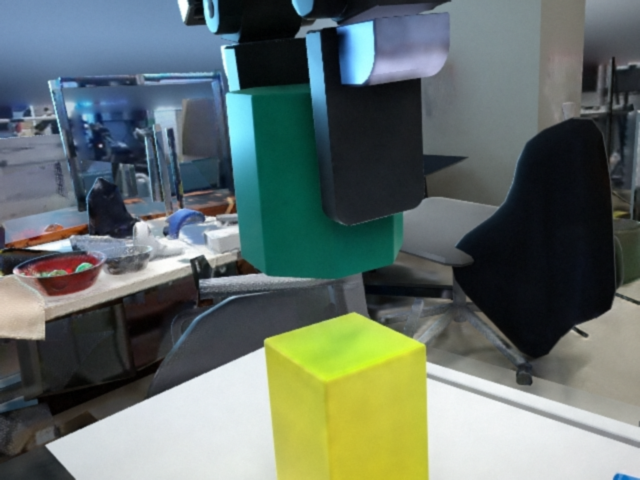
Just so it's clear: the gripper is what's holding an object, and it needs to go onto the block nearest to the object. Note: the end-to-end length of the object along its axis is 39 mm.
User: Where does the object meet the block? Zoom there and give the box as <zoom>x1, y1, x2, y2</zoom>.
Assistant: <zoom>220, 110, 560, 450</zoom>
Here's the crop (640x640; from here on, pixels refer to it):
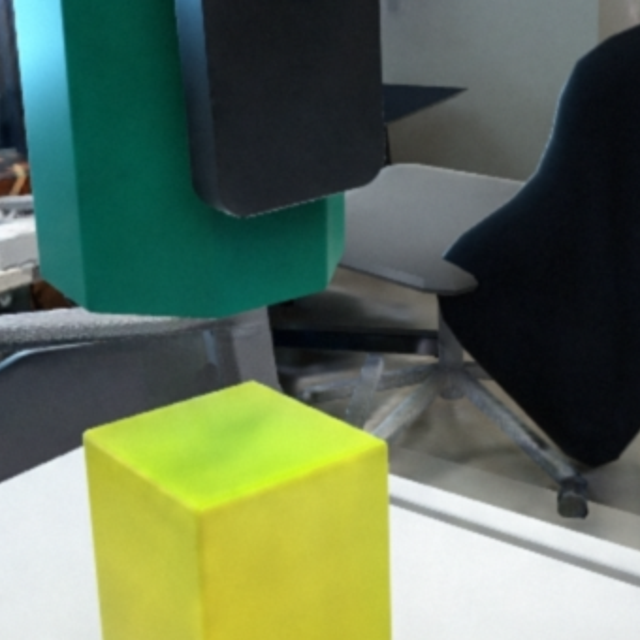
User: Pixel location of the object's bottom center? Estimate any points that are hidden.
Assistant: (196, 265)
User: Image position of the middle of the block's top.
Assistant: (229, 434)
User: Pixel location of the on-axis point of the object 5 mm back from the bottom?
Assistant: (194, 229)
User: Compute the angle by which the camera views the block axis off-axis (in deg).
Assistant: 66
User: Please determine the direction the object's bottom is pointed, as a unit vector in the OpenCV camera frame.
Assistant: [0.05, 0.95, 0.30]
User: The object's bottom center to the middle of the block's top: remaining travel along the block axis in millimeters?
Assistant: 22 mm
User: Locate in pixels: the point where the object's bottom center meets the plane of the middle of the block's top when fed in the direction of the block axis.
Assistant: (206, 419)
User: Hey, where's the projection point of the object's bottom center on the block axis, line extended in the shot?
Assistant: (220, 275)
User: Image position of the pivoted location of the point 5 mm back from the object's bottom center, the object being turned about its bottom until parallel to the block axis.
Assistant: (193, 228)
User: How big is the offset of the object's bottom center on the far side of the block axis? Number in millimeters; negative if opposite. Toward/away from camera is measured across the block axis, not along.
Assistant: 6
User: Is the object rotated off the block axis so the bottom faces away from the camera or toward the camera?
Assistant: Away
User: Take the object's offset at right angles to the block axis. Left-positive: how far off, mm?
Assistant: 3 mm
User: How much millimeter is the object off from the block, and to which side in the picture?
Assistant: 3 mm to the left
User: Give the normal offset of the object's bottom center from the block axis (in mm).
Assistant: 6
